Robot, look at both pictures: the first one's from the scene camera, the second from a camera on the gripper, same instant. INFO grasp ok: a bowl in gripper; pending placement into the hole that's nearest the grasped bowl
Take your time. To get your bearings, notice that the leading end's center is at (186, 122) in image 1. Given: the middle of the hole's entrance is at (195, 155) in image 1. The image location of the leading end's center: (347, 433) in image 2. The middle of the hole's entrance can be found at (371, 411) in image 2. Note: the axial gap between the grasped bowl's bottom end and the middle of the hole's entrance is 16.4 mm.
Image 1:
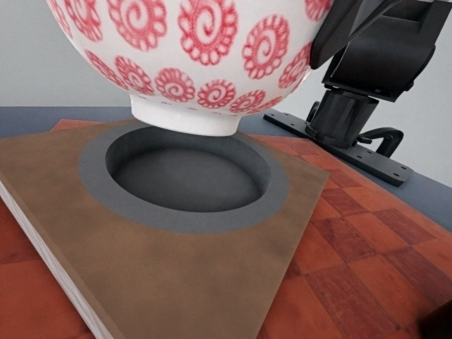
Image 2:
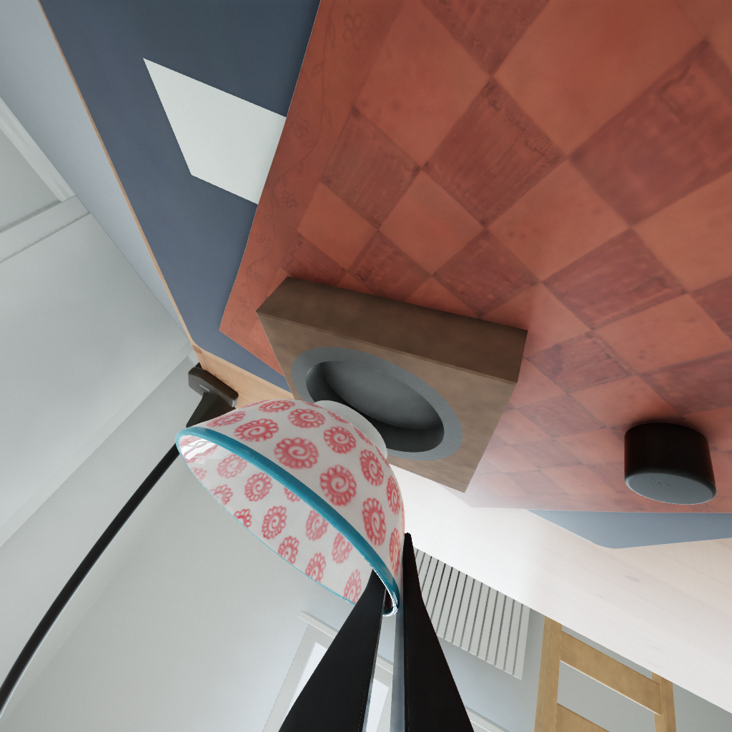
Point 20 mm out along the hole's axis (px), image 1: (201, 120)
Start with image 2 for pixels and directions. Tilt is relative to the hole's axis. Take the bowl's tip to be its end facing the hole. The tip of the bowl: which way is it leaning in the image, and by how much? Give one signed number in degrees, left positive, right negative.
-8°
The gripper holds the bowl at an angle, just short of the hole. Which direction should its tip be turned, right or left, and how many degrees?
Left, 8 degrees
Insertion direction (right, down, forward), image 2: [0.40, -0.73, 0.55]
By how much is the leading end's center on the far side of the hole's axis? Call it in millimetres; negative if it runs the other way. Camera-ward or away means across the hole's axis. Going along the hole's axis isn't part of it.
+4.2
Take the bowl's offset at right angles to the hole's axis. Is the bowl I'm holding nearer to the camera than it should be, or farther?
It's farther than it should be.
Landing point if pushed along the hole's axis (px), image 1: (183, 151)
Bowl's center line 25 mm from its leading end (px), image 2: (321, 469)
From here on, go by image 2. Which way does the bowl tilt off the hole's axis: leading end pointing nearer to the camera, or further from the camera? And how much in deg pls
Further, 7°
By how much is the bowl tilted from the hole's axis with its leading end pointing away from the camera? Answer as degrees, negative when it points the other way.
+7
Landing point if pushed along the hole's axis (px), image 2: (360, 409)
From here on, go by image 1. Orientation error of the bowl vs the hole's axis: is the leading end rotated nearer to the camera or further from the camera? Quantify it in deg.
Nearer, 11°
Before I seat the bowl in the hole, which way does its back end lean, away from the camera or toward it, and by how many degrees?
Away from the camera, by 11 degrees.
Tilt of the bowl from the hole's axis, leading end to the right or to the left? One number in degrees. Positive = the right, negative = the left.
-1
